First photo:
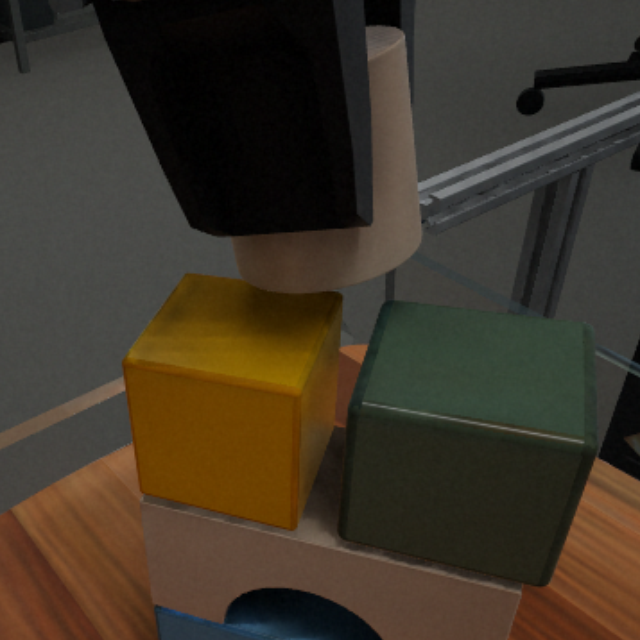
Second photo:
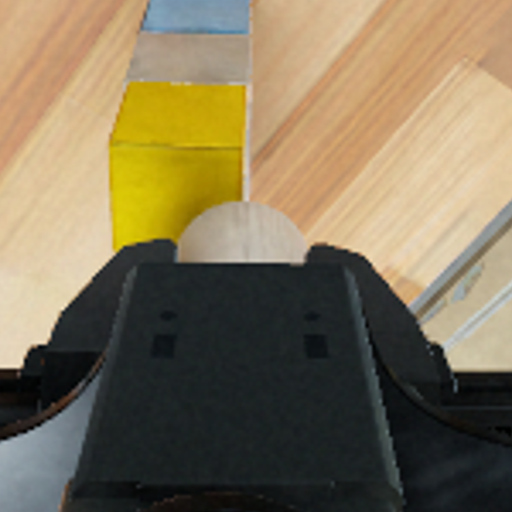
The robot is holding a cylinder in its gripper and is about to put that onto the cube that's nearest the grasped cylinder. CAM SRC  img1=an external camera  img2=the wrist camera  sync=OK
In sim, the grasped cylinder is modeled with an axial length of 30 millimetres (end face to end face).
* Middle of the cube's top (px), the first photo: [235, 322]
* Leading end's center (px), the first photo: [326, 251]
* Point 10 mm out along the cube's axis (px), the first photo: [234, 266]
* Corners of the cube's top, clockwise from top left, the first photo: [184, 269], [345, 289], [300, 390], [117, 358]
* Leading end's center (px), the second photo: [242, 263]
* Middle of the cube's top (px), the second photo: [175, 202]
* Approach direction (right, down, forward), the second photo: [-0.02, -0.43, 0.90]
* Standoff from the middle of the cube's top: 0.0064 m
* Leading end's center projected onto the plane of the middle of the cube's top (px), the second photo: [242, 245]
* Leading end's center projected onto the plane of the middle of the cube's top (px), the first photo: [324, 285]
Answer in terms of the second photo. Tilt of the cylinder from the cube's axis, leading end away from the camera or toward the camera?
Away
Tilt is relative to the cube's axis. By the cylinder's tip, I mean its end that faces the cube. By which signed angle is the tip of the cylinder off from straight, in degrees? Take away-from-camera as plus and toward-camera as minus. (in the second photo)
+11.0°
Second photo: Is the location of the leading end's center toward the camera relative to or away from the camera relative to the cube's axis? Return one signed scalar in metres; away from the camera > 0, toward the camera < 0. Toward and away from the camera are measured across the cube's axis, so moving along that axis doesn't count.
+0.0095
